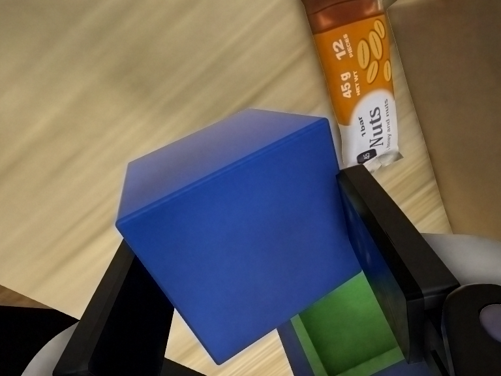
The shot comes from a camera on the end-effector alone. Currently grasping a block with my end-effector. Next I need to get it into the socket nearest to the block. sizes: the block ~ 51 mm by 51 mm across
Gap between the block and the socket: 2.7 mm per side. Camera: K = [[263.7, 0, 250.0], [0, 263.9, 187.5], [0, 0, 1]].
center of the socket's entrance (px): (353, 286)
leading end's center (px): (261, 267)
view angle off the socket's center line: 37.0°
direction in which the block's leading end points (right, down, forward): [0.34, 0.83, 0.44]
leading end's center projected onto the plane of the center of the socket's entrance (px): (281, 320)

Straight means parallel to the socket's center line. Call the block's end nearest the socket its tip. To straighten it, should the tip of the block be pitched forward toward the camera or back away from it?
The tip should be pitched back away from the camera.

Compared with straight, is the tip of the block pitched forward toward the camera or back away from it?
The tip is pitched forward toward the camera.

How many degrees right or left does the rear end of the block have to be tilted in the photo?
3.6° right.

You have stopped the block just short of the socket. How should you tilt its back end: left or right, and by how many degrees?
Right, 3.6°

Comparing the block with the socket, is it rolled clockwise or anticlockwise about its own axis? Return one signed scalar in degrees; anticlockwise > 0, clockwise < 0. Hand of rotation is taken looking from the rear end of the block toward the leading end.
8.6

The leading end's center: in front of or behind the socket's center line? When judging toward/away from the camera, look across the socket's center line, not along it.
in front

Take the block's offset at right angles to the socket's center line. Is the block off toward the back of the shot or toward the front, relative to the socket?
Toward the front
